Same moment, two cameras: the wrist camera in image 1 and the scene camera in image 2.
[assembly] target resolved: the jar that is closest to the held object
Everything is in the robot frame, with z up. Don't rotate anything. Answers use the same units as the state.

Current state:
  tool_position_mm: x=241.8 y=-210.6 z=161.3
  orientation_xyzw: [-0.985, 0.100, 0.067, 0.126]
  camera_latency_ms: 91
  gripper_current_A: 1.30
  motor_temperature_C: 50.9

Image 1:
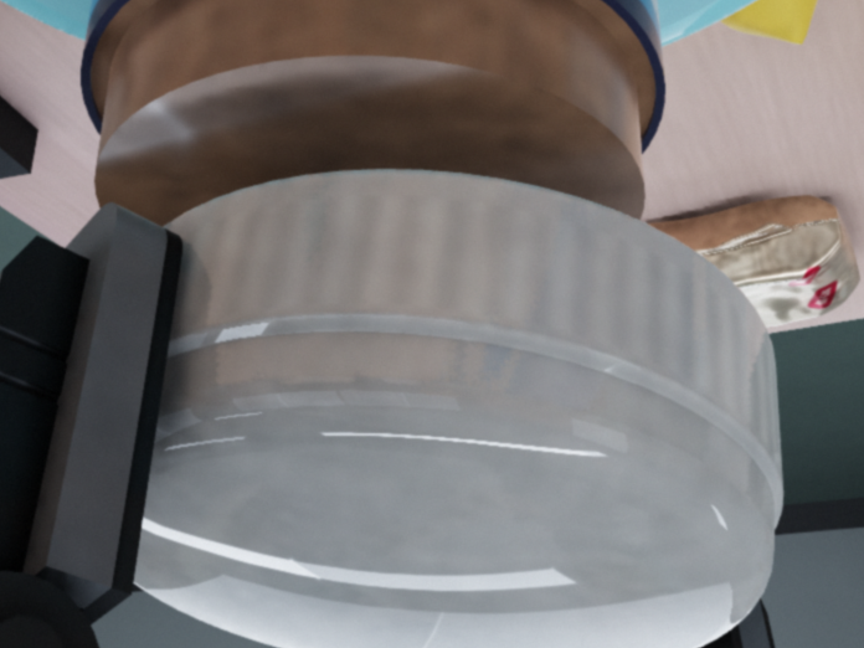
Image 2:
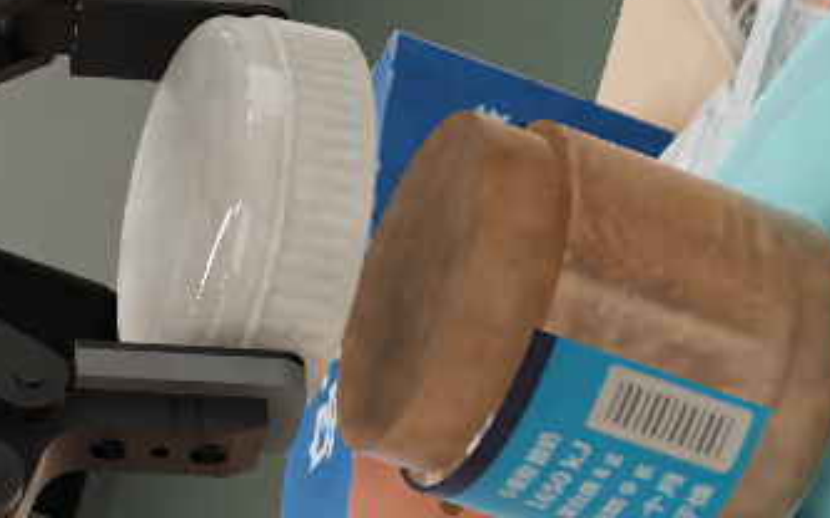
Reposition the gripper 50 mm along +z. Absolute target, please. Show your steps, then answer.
Now at x=241.8 y=-210.6 z=161.3
Move by x=0.0 y=0.0 z=50.0
x: 241.8 + 0.0 = 241.8
y: -210.6 + 0.0 = -210.6
z: 161.3 + 50.0 = 211.3
Final answer: x=241.8 y=-210.6 z=211.3
